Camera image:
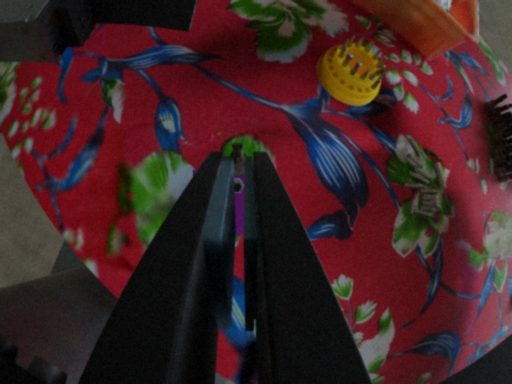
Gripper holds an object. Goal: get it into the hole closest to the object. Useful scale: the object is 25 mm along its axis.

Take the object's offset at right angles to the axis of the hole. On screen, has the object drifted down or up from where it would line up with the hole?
Up
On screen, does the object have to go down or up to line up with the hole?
Down
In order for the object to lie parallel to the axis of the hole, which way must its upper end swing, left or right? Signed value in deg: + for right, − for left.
0
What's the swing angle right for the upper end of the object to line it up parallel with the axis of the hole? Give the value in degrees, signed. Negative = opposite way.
0
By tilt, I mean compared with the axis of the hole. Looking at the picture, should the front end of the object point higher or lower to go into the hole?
higher
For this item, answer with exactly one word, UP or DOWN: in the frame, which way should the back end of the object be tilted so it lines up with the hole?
DOWN
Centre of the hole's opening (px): [235, 185]
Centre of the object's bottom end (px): [239, 170]
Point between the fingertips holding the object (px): [238, 197]
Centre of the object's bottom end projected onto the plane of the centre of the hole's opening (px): [240, 183]
